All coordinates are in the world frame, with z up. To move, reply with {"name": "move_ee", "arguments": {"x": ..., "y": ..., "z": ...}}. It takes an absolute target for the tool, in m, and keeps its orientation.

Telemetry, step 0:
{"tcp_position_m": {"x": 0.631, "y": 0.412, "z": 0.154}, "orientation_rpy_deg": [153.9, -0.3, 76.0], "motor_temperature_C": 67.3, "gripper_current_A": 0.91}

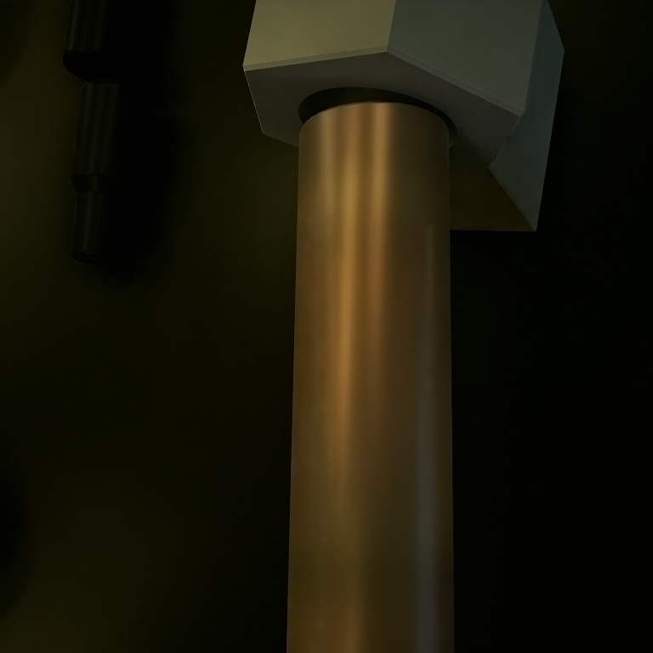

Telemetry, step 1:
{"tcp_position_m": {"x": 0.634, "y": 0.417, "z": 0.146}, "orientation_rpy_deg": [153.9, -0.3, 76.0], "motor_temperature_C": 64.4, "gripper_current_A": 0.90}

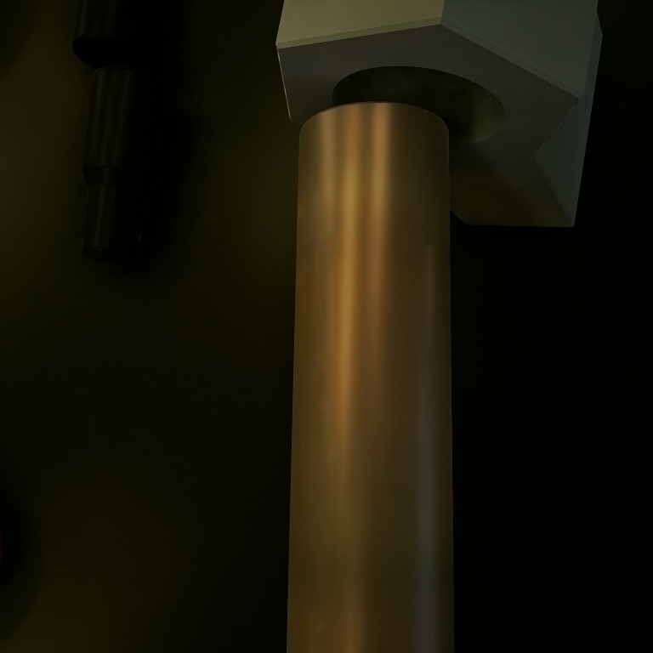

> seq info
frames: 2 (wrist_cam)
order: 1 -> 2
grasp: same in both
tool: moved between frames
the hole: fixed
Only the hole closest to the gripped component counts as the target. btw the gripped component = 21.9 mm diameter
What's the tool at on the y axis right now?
0.417
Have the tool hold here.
{"name": "move_ee", "arguments": {"x": 0.634, "y": 0.417, "z": 0.146}}
